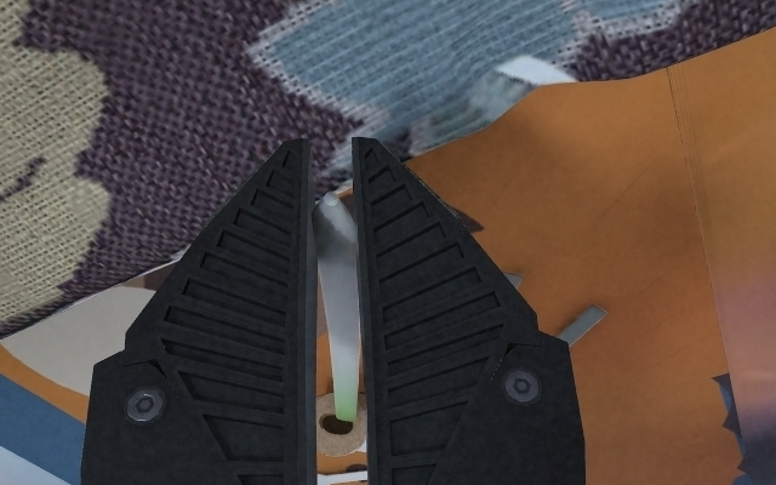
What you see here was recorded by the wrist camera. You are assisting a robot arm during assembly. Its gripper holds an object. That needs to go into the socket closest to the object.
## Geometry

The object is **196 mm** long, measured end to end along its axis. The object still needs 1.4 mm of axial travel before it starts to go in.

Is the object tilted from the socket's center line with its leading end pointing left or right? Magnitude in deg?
Left, 2 deg
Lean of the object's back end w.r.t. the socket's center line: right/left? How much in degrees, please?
Right, 2 deg
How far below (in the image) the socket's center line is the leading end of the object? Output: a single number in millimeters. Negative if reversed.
-2
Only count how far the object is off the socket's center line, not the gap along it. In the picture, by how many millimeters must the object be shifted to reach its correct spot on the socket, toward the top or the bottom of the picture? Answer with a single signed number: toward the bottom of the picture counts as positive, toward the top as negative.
+2 mm
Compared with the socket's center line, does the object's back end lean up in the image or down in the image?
Up
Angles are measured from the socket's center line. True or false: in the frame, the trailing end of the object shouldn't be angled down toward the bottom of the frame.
False
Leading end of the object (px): [346, 417]
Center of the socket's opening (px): [336, 424]
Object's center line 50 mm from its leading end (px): [344, 392]
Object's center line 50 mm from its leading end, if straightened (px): [337, 412]
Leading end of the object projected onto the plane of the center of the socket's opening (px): [346, 418]
